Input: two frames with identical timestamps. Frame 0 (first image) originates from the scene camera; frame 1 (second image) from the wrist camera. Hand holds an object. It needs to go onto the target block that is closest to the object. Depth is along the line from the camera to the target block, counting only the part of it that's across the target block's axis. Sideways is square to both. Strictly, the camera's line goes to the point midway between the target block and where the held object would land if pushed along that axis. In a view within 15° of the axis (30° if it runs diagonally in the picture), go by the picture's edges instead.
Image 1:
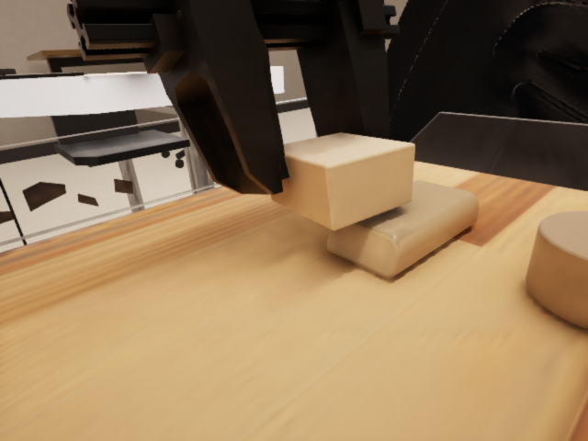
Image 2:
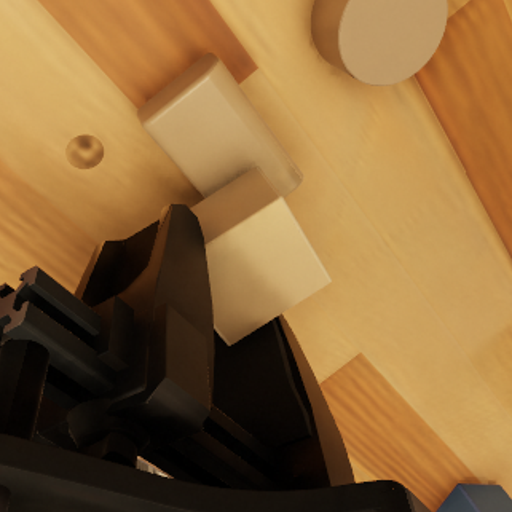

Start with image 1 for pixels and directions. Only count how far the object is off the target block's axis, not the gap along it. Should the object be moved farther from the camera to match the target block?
Yes

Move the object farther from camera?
Yes

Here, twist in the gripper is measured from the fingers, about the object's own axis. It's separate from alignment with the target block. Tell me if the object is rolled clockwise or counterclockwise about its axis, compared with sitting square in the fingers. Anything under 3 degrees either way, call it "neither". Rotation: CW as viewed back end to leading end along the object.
Clockwise

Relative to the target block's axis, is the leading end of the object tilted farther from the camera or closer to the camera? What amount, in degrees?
Closer, 1 degree

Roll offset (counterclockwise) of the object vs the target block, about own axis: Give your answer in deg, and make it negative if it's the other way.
-6

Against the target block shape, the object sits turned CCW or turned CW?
CW
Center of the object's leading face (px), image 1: (338,201)
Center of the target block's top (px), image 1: (408,202)
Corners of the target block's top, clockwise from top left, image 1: (333,213), (416,178), (477,191), (396,236)
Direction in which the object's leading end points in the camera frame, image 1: [0.07, 0.92, 0.40]
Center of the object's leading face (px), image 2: (231,236)
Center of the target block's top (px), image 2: (229,157)
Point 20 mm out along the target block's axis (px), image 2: (260,198)
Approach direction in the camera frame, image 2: [-0.27, -0.44, 0.86]
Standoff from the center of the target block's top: 2.1 mm
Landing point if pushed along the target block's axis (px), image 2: (229,231)
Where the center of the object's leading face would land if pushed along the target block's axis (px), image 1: (338,208)
